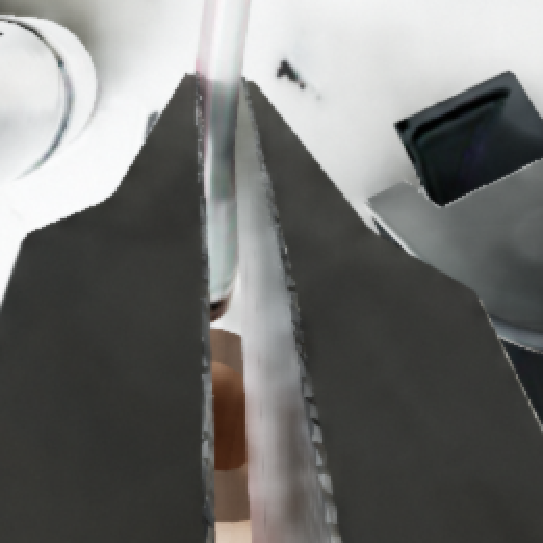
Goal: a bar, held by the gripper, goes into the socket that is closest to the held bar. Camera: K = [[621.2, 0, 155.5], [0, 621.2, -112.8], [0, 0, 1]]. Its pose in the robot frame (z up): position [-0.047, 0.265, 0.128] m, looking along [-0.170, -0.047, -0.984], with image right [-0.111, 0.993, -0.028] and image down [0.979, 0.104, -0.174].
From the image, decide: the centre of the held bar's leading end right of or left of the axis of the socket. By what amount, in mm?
Left, 4.2 mm
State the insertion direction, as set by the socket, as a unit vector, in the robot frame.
[0.89, 0.00, -0.45]
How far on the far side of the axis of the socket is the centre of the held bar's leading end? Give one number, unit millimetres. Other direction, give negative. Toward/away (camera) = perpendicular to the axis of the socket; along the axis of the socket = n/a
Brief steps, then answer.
Leading end at (193, 297), socket at (214, 411)
Gap along the axis ≈ 3.7 mm
Pushed straight in, it lands at (190, 319)
Its miss has a component of 82.1 px away from the camera
Scale that way ≈ 8.43 px/mm
Offset = 82.1 / 8.43 = 9.7 mm
Final answer: 9.7
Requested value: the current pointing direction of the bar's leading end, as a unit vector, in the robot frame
[0.96, -0.02, -0.29]
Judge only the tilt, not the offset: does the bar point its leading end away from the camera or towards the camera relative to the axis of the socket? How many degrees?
Towards, 10°
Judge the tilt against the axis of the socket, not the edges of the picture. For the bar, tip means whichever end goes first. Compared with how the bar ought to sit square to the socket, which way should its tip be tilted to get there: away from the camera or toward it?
Away from the camera
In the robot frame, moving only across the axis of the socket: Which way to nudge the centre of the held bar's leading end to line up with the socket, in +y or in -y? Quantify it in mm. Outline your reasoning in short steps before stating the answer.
Move right ≈ 4.2 mm, along [0.06, 0.99, 0.13]
Move away from the camera ≈ -9.7 mm, along [-0.45, 0.14, -0.88]
y: 4.2 × 0.99 + -9.7 × 0.14 = 2.8 mm
Final answer: +y, 2.8 mm
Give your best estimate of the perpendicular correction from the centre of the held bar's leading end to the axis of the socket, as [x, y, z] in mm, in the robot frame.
[4.6, 2.8, 9.1]
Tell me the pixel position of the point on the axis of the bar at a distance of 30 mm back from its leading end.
(224, 69)
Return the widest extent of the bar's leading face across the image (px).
78 px
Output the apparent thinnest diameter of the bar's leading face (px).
58 px
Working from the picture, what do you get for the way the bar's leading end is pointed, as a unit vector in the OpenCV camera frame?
[-0.11, 0.99, 0.13]
